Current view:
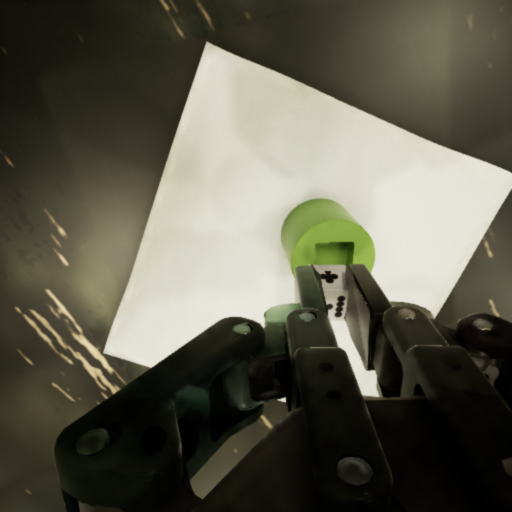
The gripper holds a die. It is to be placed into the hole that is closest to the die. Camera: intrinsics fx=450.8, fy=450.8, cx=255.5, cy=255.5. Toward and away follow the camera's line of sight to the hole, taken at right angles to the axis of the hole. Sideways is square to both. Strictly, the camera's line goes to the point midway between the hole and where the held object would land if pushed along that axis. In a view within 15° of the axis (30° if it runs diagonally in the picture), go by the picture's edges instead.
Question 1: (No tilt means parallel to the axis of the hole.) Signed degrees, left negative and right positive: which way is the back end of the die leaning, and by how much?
-10.7°
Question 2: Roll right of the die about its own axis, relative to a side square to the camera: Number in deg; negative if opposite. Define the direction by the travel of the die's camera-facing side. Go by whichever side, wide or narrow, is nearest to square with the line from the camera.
15.3
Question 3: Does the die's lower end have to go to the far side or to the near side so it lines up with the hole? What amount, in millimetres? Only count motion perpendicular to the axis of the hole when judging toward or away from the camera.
4.4 mm to the far side
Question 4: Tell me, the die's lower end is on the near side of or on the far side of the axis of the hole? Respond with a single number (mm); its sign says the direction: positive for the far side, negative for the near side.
-4.4
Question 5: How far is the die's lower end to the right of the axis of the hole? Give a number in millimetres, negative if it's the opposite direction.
-7.4
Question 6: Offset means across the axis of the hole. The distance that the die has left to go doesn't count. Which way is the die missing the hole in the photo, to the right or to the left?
It's missing it to the left.
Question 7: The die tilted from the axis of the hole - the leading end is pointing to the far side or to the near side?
near side
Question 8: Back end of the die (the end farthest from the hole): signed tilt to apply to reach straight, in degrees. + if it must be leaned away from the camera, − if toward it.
-11.4°
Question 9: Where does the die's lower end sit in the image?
x=323, y=279
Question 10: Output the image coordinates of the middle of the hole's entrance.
x=333, y=260
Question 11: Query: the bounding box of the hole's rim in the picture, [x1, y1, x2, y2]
[313, 241, 354, 279]
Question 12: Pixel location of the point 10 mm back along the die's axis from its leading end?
x=327, y=296
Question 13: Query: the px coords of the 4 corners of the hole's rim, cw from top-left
x=315, y=243, x=354, y=241, x=351, y=278, x=313, y=279
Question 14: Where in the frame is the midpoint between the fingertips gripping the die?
x=328, y=288
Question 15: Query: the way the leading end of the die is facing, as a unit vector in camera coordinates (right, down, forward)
[-0.02, -0.62, 0.79]
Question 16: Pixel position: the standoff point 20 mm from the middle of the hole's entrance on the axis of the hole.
x=346, y=281
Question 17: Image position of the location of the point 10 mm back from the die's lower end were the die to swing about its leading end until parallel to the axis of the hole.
x=329, y=290
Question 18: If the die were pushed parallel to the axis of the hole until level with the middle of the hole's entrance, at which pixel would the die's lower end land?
x=314, y=261
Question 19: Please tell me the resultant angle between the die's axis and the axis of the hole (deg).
15.6
